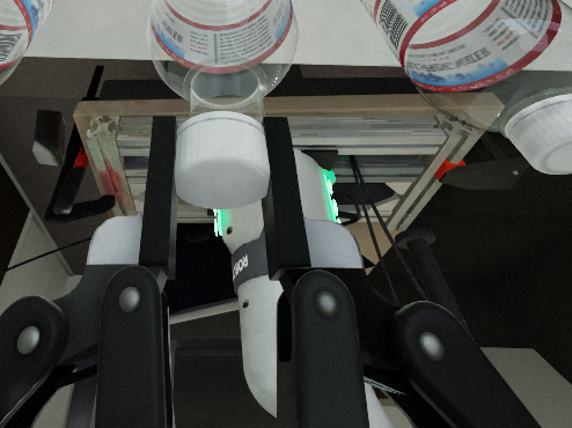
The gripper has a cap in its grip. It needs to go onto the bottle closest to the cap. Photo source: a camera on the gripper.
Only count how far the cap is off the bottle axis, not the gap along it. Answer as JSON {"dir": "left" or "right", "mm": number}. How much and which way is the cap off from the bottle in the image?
{"dir": "left", "mm": 2.5}
